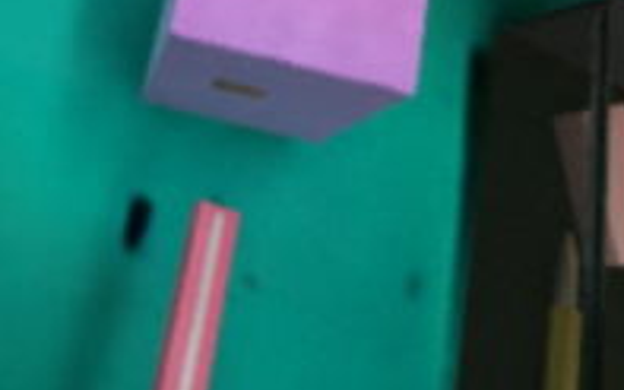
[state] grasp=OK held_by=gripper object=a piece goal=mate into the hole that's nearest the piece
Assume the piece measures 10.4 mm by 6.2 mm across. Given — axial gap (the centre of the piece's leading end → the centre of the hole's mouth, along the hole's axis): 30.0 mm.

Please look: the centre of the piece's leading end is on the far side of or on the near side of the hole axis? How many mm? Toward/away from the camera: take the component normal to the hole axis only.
Unclear from this view: probably between 11 mm to the near side and 1 mm to the far side. A closer look or another angle would help.
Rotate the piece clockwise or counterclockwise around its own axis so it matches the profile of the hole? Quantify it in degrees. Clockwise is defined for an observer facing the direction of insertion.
Hard to tell from this view: somewhere between 2° counterclockwise and 36° counterclockwise. I'd look again from closer, or from another side.
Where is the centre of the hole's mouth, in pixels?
[238, 88]
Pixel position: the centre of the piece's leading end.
[216, 208]
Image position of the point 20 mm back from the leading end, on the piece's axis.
[199, 292]
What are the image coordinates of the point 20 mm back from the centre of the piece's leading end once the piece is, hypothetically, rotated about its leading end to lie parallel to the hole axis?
[199, 295]
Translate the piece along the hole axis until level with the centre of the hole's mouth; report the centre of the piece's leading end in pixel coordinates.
[240, 88]
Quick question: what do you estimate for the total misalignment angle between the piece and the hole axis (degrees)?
13°
